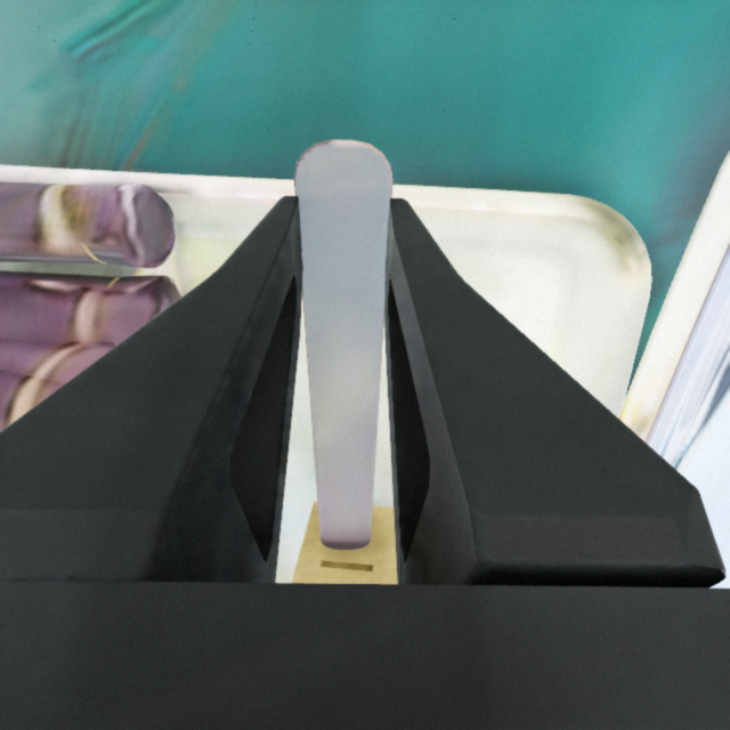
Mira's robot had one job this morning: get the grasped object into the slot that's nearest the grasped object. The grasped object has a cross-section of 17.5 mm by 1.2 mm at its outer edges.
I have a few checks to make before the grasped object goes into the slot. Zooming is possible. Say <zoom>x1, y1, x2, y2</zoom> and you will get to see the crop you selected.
<zoom>200, 410, 430, 640</zoom>
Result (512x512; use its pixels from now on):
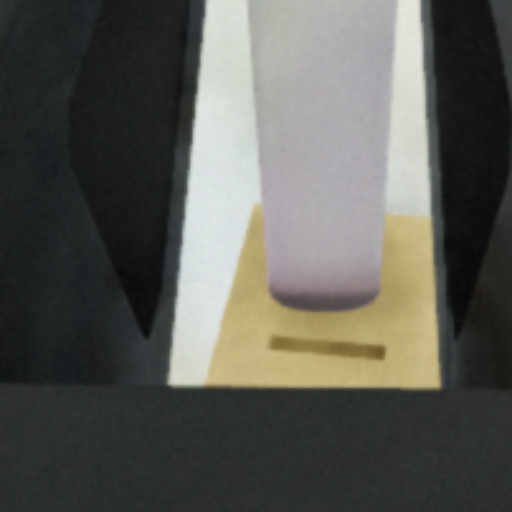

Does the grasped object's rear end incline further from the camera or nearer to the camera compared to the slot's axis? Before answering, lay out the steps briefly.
If it were straight, the grasped object would be seen about 35° from end-on
It's seen about 26° from end-on
Its rear end leans 35 - 26 = 9° nearer to the camera, so its leading end points further from the camera
Answer: Nearer

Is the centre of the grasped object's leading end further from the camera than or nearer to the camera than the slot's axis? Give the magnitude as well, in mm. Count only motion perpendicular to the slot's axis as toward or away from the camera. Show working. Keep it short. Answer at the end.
Leading end at [324, 308], slot at [326, 347]
Gap along the axis ≈ 1.9 mm
Pushed straight in, it lands at [325, 316]
Its miss has a component of 31.3 px further from the camera
Scale that way ≈ 5.47 px/mm
Offset = 31.3 / 5.47 = 5.7 mm
Answer: 5.7 mm further

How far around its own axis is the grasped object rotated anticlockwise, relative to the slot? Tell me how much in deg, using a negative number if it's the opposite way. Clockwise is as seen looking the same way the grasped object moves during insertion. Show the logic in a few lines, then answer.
Across its leading end, its midline runs from [287, 308] to [360, 309]
Matched to the slot, that would run from [288, 303] to [360, 314]
So it's rolled about 8° anticlockwise
Answer: 8

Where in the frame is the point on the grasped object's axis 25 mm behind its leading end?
[323, 229]

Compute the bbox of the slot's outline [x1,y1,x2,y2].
[266, 335, 386, 360]

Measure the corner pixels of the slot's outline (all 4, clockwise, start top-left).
[269, 335], [386, 346], [384, 360], [266, 349]

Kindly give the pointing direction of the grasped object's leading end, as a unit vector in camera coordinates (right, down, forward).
[-0.02, 0.69, 0.72]

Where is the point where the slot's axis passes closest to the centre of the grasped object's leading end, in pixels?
[325, 340]
